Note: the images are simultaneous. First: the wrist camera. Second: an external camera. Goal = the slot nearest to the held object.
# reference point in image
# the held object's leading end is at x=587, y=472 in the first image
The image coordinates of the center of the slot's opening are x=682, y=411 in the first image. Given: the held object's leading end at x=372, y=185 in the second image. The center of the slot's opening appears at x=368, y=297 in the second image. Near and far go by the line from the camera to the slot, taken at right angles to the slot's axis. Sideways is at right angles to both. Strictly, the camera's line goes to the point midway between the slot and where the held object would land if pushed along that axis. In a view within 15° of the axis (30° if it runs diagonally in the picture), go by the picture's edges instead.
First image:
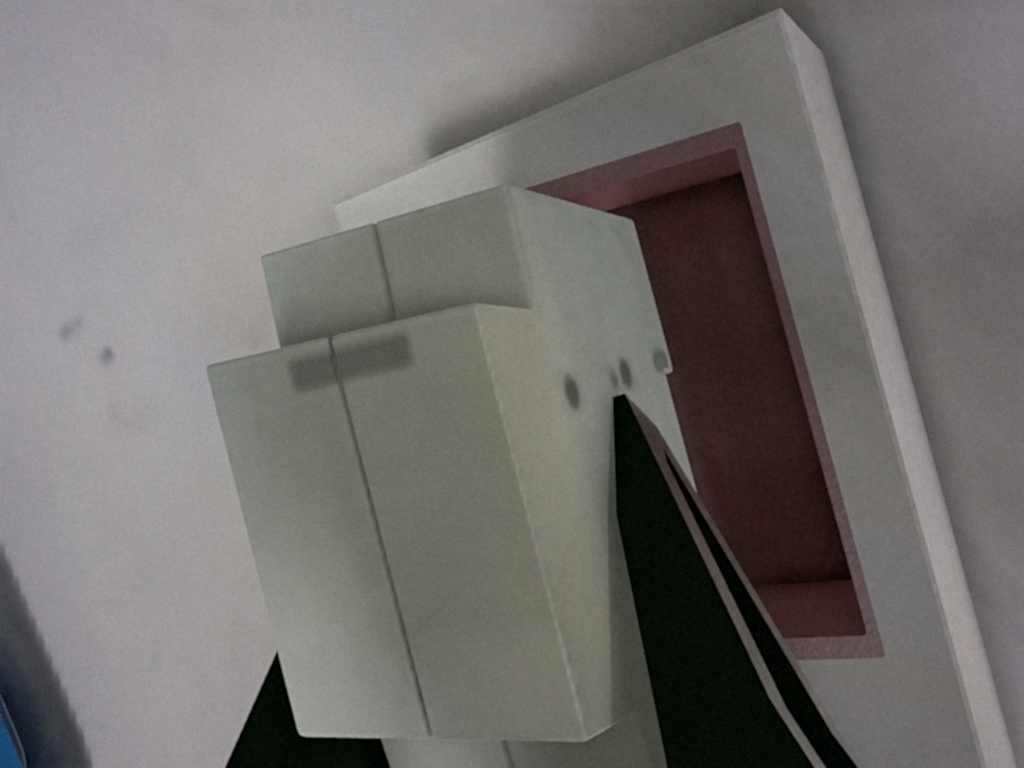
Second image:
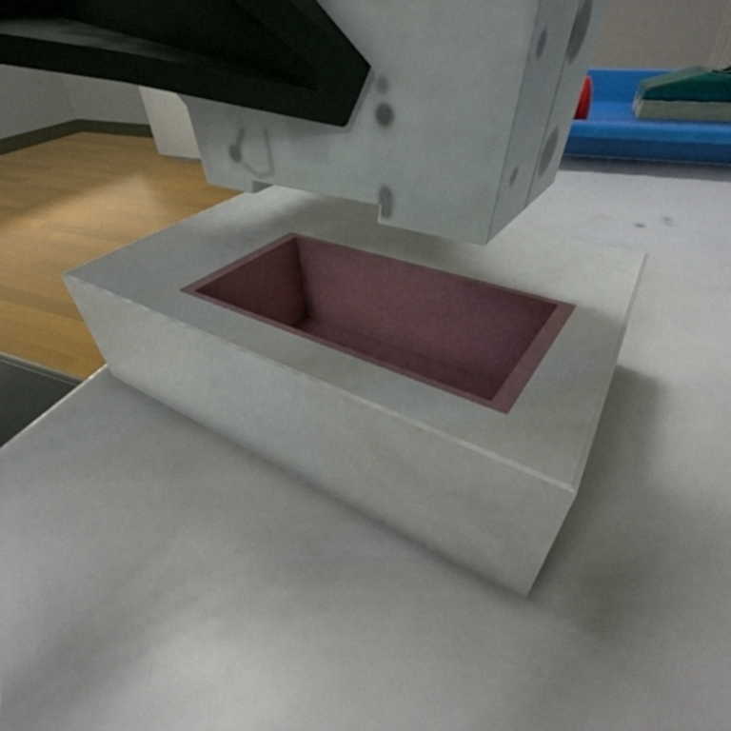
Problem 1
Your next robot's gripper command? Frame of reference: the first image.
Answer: Shift the held object 9 mm closer to the camera. Then push it straight in.
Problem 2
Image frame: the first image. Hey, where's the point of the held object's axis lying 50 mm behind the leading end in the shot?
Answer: x=395, y=588
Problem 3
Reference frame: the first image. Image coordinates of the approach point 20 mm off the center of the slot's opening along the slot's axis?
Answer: x=640, y=433
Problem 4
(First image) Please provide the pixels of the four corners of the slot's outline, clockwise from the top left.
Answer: x=519, y=212, x=731, y=132, x=867, y=634, x=640, y=655
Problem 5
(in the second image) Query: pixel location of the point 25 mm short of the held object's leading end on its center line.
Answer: x=366, y=46
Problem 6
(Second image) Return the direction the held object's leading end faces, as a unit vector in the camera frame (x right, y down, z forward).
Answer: [0.05, 0.75, 0.66]
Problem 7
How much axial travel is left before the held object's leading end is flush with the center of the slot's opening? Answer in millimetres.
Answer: 23 mm
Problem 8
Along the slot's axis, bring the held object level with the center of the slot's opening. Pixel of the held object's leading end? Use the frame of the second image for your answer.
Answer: x=373, y=278
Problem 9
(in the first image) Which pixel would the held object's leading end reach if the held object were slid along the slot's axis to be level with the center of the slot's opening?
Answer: x=641, y=442
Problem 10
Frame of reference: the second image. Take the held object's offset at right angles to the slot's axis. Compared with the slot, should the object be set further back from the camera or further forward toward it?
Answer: Further forward
